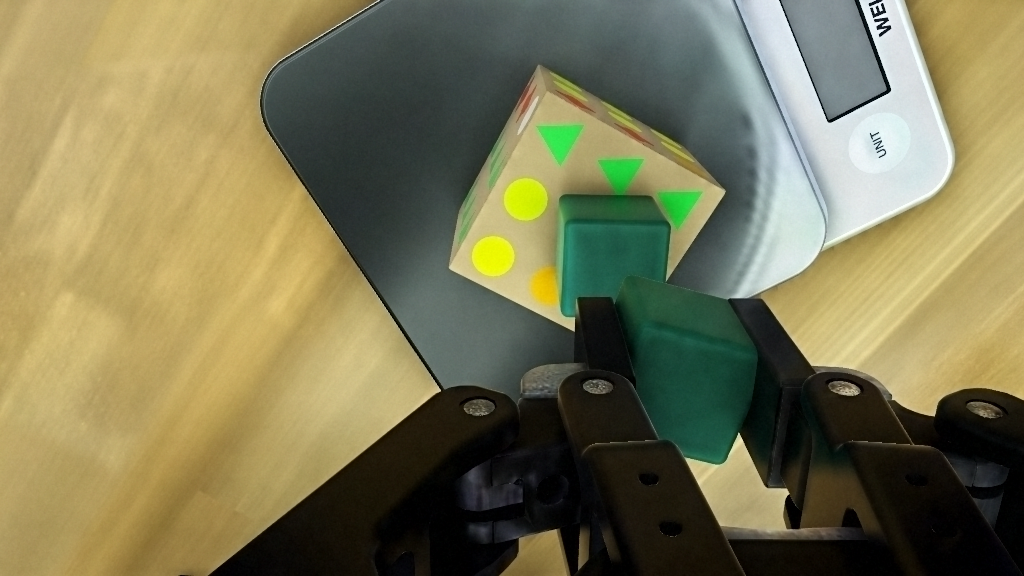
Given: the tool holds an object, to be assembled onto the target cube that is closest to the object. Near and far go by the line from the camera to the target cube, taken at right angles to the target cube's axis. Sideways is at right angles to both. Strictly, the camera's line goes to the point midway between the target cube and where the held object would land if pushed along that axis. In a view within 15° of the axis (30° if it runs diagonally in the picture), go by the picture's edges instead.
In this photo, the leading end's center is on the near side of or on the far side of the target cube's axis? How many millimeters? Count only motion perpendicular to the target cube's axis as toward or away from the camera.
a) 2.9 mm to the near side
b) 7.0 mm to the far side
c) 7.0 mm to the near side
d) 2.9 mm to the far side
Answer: b
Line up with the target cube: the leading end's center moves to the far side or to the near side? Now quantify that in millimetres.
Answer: 7.0 mm to the near side
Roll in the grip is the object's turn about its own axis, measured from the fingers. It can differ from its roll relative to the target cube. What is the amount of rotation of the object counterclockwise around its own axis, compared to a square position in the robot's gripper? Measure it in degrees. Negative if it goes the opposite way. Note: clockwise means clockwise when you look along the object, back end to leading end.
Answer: -15
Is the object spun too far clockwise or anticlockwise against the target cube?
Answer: clockwise
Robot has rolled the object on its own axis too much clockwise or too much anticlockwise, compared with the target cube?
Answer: clockwise
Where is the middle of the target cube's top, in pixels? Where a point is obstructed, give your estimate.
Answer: (615, 272)
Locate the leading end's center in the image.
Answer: (662, 338)
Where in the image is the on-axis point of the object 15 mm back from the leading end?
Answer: (675, 372)
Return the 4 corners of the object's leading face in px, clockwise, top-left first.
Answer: (624, 270), (740, 300), (697, 401), (587, 374)
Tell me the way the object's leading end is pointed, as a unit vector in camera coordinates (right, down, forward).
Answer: [0.01, -0.39, 0.92]
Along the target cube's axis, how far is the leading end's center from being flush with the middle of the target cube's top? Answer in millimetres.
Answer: 26.8 mm
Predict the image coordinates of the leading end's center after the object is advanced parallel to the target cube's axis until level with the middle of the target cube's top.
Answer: (642, 290)
